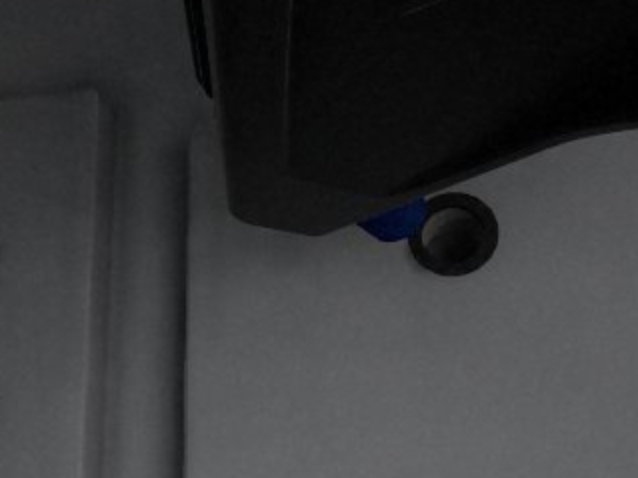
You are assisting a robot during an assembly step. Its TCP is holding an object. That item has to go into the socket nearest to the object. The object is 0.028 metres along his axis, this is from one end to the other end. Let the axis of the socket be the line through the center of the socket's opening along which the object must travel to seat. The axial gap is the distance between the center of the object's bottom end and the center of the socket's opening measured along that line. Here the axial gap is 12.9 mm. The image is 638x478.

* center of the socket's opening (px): (452, 233)
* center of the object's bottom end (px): (395, 212)
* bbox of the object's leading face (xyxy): [365, 181, 426, 243]
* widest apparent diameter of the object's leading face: 65 px
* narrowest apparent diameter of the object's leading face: 57 px
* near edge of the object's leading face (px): (398, 243)
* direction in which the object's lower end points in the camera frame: [0.45, 0.12, 0.89]
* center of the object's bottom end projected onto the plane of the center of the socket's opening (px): (401, 248)
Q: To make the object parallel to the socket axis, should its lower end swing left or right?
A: left
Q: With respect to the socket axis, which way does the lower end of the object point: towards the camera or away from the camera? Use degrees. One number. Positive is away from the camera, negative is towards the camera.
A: 4.5
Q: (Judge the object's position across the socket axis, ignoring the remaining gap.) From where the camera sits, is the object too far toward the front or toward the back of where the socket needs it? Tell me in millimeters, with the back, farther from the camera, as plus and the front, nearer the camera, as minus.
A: -2 mm
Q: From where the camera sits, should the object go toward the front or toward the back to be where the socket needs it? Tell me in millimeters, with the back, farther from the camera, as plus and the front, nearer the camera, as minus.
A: +2 mm
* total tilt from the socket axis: 16.9°
